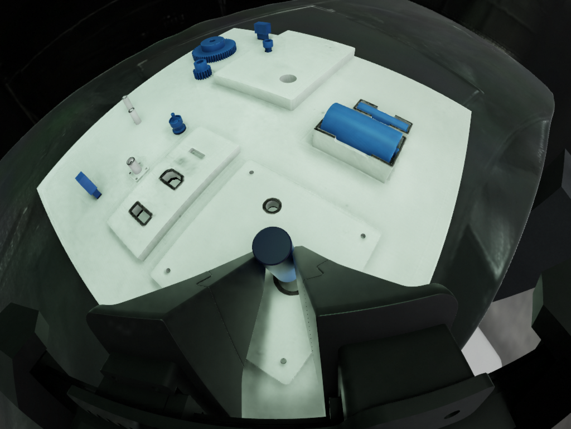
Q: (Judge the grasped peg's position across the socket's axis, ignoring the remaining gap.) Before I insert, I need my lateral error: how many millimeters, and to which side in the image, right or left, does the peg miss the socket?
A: 3.0 mm, left
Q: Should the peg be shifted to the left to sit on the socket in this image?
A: No
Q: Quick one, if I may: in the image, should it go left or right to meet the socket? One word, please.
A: right
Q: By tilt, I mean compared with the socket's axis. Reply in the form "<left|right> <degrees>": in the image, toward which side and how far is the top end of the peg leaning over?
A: left 6.2
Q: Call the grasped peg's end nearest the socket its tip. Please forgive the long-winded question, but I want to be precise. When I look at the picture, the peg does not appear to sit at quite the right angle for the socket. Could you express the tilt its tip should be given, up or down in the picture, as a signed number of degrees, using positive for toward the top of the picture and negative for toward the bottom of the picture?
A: -4.3°
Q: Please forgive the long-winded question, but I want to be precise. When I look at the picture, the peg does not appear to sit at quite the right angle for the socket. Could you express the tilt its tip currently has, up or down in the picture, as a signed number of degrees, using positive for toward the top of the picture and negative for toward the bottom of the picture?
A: +4.3°
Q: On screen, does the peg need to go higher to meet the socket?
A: No
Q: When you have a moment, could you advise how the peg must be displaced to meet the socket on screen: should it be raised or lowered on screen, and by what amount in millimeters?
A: Lowered, 4.0 mm
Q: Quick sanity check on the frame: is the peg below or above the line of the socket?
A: Above
